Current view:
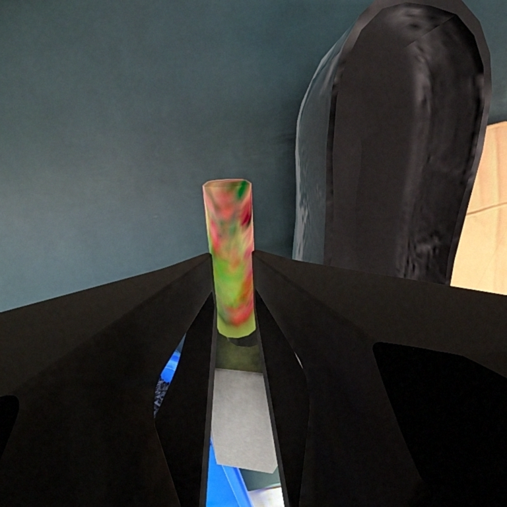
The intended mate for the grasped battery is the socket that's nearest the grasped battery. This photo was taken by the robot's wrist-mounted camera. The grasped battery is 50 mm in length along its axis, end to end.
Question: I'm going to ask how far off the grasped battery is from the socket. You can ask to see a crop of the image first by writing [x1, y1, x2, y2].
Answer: [150, 210, 350, 410]
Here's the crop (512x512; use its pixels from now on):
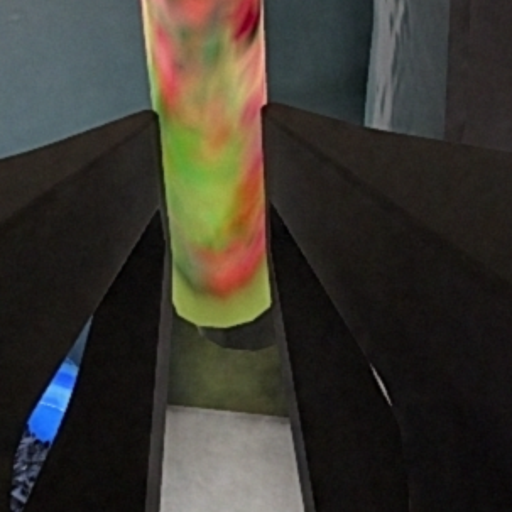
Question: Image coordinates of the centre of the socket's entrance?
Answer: (250, 309)
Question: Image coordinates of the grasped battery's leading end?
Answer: (223, 300)
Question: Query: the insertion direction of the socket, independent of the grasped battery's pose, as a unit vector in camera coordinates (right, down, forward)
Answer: [0.03, 0.92, 0.40]
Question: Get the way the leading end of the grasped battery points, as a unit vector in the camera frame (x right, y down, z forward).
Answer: [0.04, 0.94, 0.35]
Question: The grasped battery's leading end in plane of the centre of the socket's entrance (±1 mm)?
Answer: No
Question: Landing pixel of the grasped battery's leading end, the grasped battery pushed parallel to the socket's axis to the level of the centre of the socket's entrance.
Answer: (225, 320)
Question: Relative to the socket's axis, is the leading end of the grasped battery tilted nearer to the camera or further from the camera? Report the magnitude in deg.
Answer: 2.8° nearer
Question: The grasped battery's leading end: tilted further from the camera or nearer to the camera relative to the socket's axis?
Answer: Nearer
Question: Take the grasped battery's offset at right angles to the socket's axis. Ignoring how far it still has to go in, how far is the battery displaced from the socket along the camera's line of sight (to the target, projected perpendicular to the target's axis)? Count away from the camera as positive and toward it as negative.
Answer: -2 mm
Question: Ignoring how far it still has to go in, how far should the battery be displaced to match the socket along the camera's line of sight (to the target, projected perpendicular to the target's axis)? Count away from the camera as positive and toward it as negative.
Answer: +2 mm
